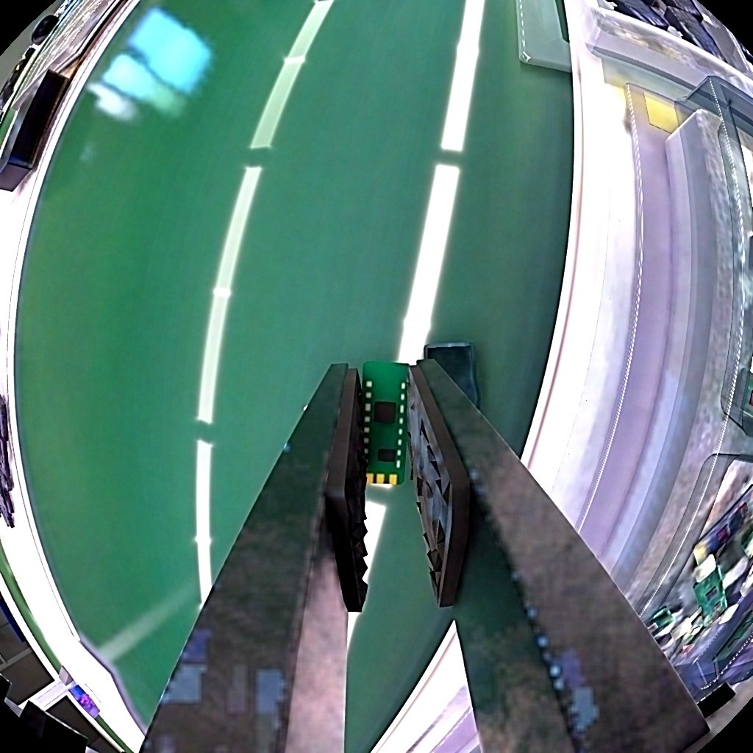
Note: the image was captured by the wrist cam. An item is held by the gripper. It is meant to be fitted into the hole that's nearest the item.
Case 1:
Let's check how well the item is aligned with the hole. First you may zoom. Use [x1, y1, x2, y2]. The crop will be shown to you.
[290, 280, 550, 540]
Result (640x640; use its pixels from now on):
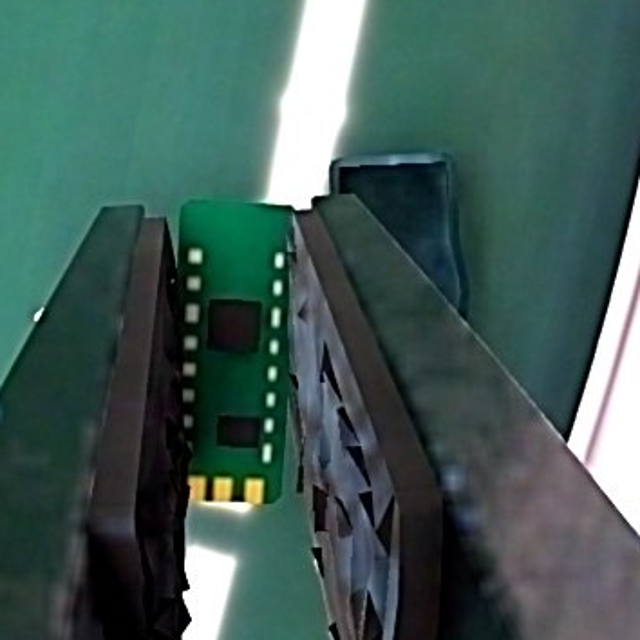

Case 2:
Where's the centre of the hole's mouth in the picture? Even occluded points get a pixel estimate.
[398, 295]

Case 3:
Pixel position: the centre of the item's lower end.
[231, 354]

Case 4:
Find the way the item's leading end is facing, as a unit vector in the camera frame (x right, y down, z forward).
[0.00, -0.03, 1.00]

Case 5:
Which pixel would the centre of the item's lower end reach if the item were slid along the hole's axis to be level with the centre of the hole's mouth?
[275, 311]

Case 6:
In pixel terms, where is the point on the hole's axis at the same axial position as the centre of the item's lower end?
[390, 335]

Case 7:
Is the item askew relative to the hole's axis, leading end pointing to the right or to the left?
Left

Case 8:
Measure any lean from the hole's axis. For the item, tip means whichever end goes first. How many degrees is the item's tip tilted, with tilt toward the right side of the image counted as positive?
-14°

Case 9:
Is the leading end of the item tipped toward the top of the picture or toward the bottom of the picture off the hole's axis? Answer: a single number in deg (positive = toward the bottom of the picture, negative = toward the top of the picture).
+3

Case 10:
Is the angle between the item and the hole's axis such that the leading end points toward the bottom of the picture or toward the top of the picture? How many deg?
Down, 3°

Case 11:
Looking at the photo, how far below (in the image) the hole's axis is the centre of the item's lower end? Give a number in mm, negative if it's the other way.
+2.4

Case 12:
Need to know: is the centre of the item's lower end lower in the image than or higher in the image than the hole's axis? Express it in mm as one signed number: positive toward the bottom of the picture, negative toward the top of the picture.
+2.4

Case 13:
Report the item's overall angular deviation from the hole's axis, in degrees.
15°

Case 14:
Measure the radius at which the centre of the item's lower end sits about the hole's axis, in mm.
15.0 mm
